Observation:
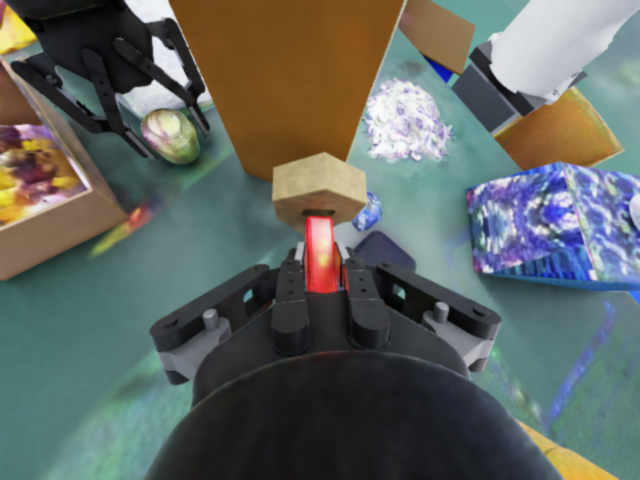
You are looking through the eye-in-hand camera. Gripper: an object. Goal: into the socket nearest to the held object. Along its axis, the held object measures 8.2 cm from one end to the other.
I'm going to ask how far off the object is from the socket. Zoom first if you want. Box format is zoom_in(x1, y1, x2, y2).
zoom_in(270, 190, 390, 310)
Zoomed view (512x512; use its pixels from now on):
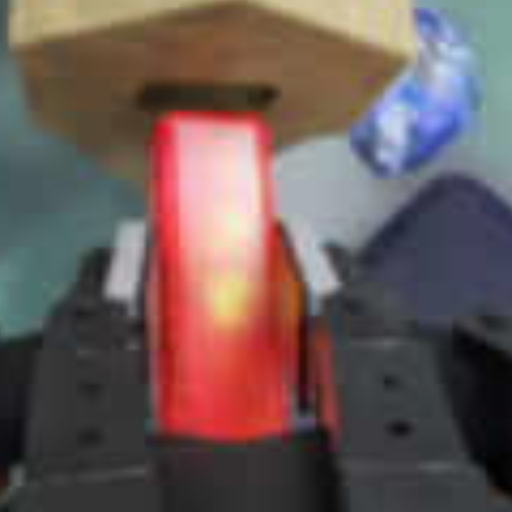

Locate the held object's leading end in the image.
x=207, y=116

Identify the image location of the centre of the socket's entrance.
x=205, y=97

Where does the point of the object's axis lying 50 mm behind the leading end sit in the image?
x=218, y=354

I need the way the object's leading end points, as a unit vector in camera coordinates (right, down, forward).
[-0.04, -0.97, 0.25]

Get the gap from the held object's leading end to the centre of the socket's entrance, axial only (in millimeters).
2 mm

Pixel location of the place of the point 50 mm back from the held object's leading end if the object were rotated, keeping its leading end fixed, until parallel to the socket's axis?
x=214, y=354

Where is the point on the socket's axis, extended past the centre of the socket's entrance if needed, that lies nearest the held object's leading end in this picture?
x=206, y=109

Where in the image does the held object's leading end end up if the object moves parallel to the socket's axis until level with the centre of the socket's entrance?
x=207, y=105

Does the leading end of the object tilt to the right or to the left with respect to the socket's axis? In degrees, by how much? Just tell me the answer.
left, 1 deg

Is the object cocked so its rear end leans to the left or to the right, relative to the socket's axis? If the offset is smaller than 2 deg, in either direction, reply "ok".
ok

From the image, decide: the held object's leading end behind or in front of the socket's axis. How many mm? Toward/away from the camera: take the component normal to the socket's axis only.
Hard to tell from this view: probably between 2 mm in front and 9 mm behind. I'd look again from closer, or from another side.
